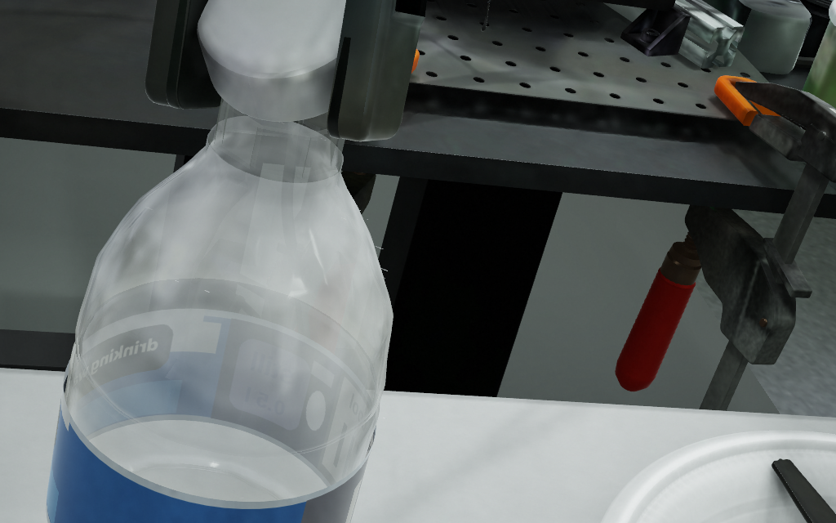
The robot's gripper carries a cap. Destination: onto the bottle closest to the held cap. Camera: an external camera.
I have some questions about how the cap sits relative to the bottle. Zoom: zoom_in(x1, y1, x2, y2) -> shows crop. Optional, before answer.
zoom_in(100, 0, 390, 290)
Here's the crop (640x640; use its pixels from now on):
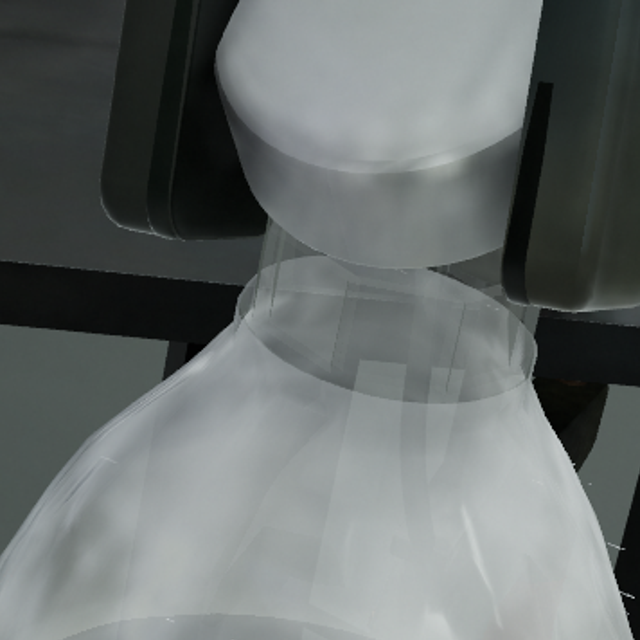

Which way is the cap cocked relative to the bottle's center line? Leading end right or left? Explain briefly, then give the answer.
Leading end at [425, 130]
10 mm back along its center line: [404, 44]
If it were straight, that would be at [449, 15]
The difference has a component of 37.8 px left
At about 12.89 px/mm, that's 37.8 / 12.89 = 2.9 mm
Its top leans asin(2.9 / 10) = 17° that way, so its leading end points right
Final answer: right

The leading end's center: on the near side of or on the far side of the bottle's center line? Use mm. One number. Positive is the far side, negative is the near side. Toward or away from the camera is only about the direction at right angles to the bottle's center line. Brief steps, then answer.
Leading end at [425, 130], bottle at [409, 231]
Gap along the axis ≈ 8.9 mm
Pushed straight on, it lands at [404, 230]
Its miss has a component of 0.1 px to the far side
Scale that way ≈ 5.22 px/mm
Offset = 0.1 / 5.22 = 0.0 mm
Final answer: 0.0

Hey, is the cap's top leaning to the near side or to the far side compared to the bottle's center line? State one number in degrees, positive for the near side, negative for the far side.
+27

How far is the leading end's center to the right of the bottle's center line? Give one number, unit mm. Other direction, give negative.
-0.4

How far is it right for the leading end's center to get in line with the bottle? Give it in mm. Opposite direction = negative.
+0.4

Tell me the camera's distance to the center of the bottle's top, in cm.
27.8 cm

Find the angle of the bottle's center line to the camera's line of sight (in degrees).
65

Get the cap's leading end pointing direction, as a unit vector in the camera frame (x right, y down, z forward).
[0.09, 0.55, 0.83]
